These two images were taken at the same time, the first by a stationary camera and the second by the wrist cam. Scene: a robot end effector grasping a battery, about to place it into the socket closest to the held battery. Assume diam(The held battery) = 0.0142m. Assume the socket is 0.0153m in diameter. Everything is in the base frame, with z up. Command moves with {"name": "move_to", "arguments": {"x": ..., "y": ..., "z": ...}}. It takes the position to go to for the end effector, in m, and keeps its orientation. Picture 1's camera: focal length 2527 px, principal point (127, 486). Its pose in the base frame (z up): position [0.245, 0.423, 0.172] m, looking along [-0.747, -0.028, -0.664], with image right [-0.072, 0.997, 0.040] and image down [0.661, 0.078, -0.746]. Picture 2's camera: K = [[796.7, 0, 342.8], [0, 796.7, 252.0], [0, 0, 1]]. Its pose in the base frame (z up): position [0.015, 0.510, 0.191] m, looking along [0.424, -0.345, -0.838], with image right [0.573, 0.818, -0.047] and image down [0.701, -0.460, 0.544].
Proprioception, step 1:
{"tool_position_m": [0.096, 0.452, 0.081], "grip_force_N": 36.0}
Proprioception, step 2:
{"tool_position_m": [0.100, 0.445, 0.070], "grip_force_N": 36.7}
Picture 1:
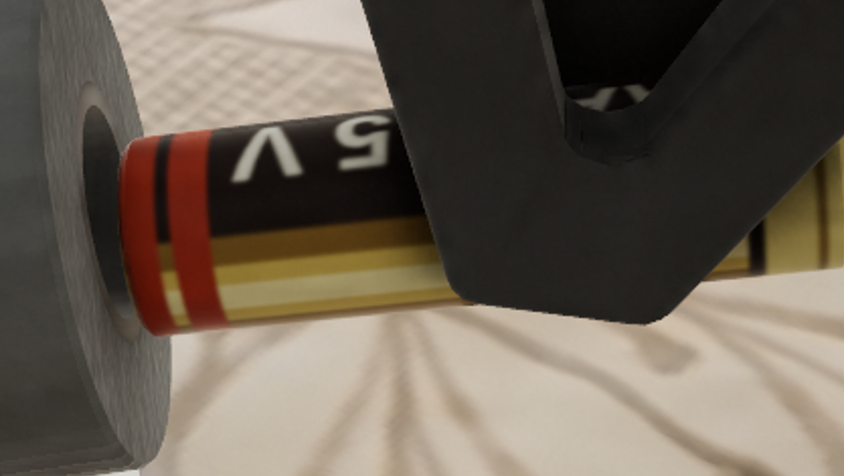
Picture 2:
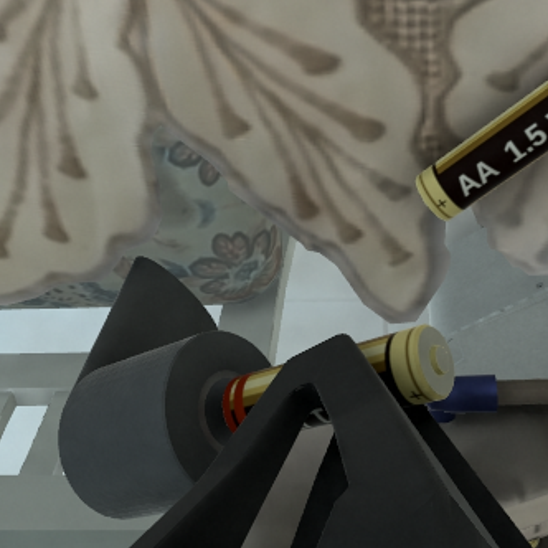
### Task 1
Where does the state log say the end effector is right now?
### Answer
[0.100, 0.445, 0.070]
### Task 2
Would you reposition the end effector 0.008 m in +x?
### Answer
{"name": "move_to", "arguments": {"x": 0.108, "y": 0.445, "z": 0.070}}
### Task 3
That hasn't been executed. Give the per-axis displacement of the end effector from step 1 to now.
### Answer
[0.004, -0.007, -0.011]
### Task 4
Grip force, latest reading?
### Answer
36.7 N
